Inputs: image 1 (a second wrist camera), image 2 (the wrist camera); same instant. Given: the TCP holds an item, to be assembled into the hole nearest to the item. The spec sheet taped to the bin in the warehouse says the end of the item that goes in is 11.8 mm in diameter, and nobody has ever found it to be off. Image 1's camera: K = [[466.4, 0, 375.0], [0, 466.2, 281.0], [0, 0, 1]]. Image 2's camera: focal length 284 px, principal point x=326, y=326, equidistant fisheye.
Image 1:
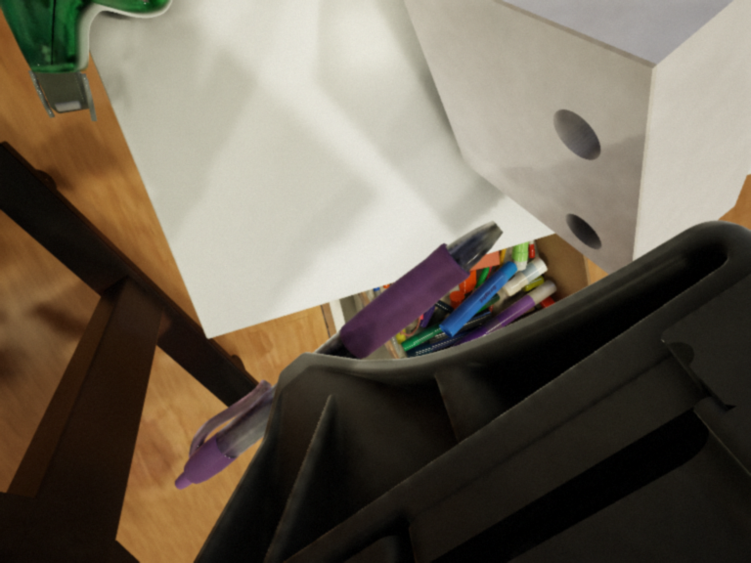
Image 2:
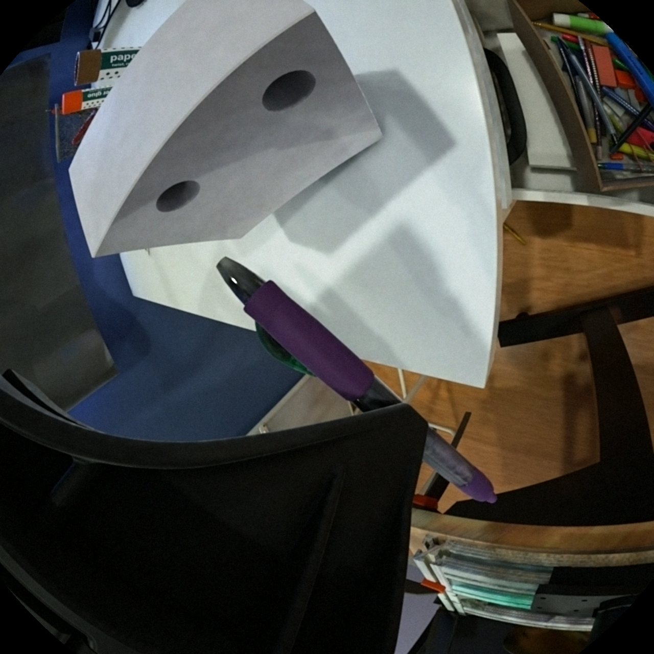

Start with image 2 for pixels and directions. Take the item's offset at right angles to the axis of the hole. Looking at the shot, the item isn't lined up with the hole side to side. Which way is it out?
Right
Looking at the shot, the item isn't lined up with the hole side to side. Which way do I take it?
Left
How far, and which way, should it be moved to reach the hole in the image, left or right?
2.6 mm left
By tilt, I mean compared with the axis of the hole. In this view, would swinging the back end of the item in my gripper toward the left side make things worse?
No
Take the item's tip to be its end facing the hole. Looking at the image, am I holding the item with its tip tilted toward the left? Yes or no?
Yes
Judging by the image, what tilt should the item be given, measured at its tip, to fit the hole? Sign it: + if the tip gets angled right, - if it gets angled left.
17.0°
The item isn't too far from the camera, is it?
No, it isn't.
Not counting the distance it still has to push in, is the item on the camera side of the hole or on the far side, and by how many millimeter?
On the camera side, 5.3 mm.
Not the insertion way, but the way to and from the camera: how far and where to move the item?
5.3 mm farther from the camera
